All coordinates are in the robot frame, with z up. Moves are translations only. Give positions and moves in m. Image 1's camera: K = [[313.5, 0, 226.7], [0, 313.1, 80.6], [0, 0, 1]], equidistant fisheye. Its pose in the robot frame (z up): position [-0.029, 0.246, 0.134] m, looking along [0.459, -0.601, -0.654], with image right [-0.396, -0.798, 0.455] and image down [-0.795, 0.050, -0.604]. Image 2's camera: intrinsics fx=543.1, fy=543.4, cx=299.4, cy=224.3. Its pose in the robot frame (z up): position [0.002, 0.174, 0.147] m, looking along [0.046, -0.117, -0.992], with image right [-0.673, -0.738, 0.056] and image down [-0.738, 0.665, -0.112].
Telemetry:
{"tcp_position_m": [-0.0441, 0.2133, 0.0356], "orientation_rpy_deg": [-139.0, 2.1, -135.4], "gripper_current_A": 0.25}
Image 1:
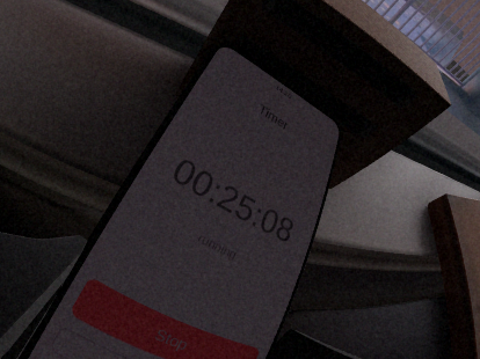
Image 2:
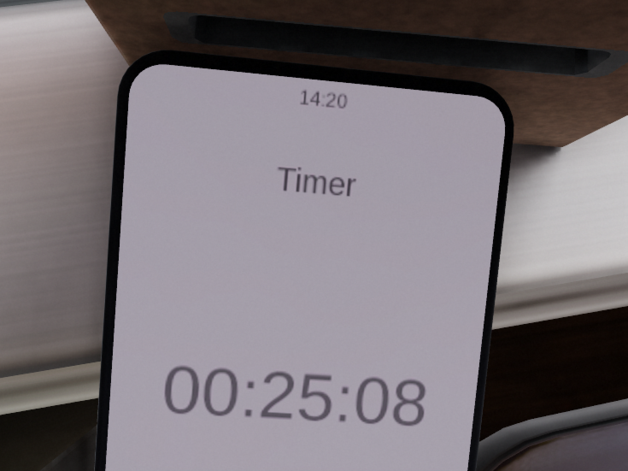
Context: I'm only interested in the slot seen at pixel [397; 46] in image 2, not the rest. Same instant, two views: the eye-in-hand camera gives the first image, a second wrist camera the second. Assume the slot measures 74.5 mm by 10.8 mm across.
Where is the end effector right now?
[-0.0441, 0.2133, 0.0356]

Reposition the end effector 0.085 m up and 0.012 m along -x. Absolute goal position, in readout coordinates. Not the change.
[-0.0561, 0.2133, 0.1206]
